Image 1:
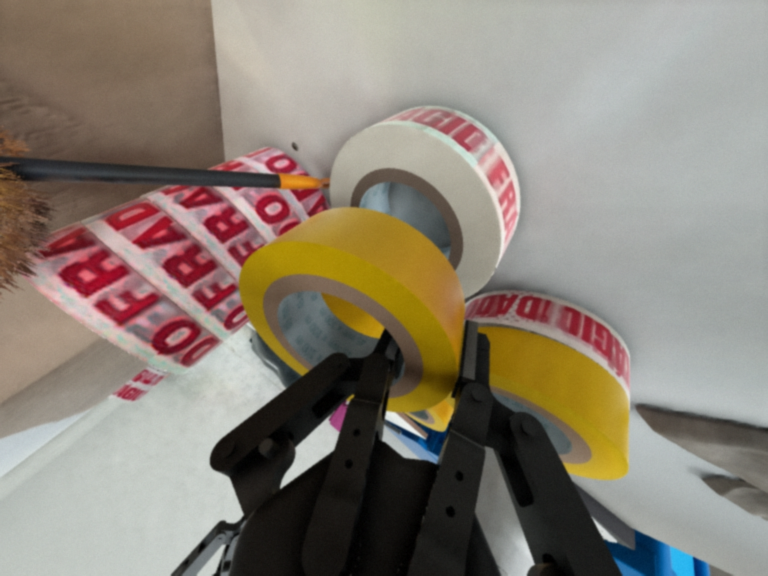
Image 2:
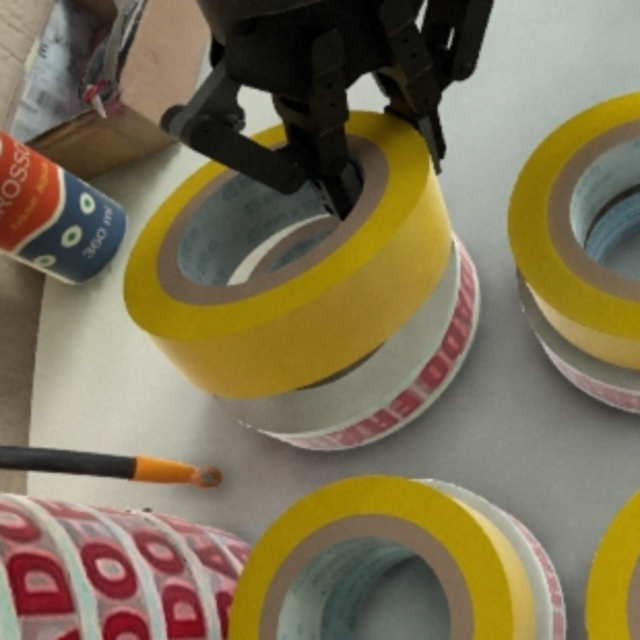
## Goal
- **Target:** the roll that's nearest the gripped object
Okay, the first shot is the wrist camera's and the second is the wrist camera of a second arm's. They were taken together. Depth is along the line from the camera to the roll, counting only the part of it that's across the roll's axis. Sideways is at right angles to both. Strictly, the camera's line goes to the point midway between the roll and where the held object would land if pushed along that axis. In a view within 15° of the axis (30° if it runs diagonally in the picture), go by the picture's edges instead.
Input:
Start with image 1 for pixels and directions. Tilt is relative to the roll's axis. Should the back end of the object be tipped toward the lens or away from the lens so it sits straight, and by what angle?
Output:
Away from the lens, 17.0°

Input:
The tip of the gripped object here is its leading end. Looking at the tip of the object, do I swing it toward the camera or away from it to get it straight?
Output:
Toward

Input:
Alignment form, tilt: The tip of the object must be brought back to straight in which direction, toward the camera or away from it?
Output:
The tip must be brought back 17.0° toward the camera.

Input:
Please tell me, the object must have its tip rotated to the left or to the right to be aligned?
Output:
To the right.

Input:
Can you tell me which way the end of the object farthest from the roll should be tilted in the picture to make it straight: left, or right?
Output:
Left

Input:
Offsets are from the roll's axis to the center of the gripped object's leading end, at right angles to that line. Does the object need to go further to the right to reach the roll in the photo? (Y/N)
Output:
N

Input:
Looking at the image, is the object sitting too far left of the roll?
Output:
No

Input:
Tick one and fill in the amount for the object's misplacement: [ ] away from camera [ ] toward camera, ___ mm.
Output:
Away from camera, 14.9 mm

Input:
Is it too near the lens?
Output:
No

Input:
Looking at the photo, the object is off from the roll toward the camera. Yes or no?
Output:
No
